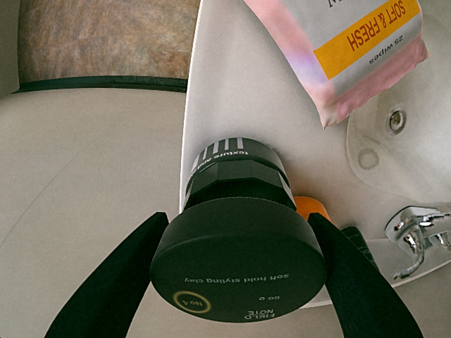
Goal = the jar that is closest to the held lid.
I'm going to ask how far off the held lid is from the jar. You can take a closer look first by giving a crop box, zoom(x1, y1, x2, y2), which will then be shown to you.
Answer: zoom(110, 68, 380, 338)
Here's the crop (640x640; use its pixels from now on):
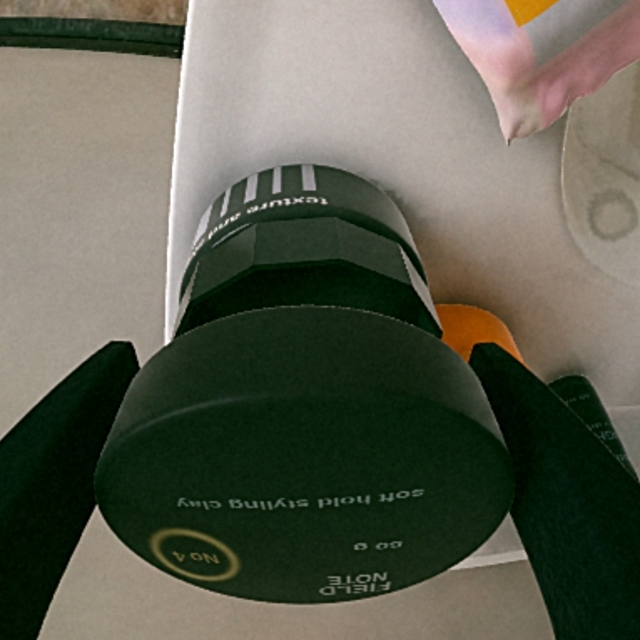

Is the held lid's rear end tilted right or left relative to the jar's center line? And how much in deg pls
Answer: left, 1 degree

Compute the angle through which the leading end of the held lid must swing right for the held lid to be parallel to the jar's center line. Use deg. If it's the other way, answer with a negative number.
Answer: -1

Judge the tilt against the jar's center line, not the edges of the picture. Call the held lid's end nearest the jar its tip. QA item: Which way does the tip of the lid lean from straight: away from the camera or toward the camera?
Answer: The tip leans 8° away from the camera.

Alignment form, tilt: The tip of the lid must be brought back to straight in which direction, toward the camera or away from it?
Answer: The tip must be brought back 8° toward the camera.

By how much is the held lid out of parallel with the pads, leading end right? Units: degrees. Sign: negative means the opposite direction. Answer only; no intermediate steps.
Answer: 0

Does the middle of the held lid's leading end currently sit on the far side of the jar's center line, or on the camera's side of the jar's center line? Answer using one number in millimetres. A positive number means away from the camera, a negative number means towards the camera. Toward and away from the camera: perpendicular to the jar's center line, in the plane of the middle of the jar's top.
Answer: -3.2
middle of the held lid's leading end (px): (304, 453)
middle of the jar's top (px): (306, 368)
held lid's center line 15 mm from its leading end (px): (304, 517)
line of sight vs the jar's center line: 50 degrees
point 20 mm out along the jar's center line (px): (308, 439)
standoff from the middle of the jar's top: 25.3 mm
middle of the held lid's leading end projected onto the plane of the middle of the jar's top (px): (302, 360)
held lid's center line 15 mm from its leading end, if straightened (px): (306, 522)
